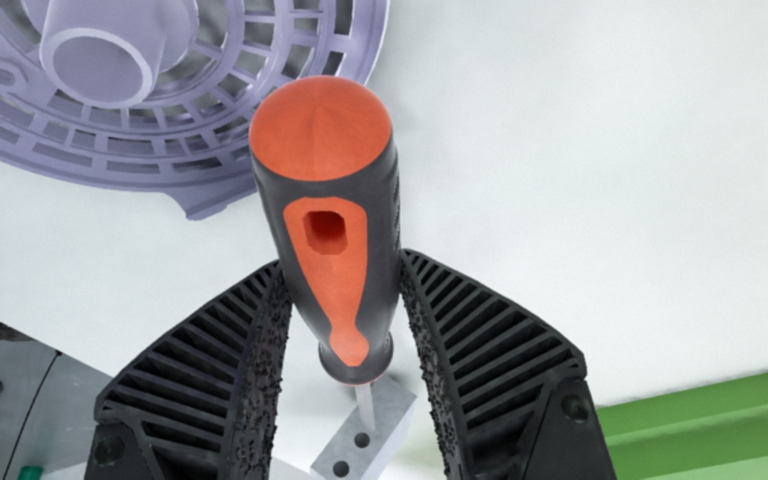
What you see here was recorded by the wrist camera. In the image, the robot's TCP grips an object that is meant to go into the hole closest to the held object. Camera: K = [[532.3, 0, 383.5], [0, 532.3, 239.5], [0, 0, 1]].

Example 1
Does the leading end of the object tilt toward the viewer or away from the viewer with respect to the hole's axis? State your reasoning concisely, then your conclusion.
Leading end at x=369, y=431
50 mm back along its center line: x=364, y=397
If it were straight, that would be at x=377, y=380
The difference has a component of 17.1 px toward the viewer
At about 2.37 px/mm, that's 17.1 / 2.37 = 7.2 mm
Its rear end leans asin(7.2 / 50) = 8° that way, so its leading end points away from the viewer
=> Away
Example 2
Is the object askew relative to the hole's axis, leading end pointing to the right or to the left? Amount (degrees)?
Right, 5°
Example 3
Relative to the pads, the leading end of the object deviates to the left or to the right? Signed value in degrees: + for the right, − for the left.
-1
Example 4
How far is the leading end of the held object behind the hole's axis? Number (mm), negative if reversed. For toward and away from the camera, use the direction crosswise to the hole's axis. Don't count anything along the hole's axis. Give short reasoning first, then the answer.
Leading end at x=369, y=431, hole at x=362, y=440
Gap along the axis ≈ 8.0 mm
Pushed straight in, it lands at x=368, y=438
Its miss has a component of 2.7 px away from the viewer
Scale that way ≈ 2.09 px/mm
Offset = 2.7 / 2.09 = 1.3 mm
=> 1.3
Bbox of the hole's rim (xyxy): [354, 432, 369, 448]
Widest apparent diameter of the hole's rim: 16 px
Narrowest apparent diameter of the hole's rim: 16 px
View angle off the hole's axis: 22°
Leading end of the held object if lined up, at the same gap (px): x=362, y=433
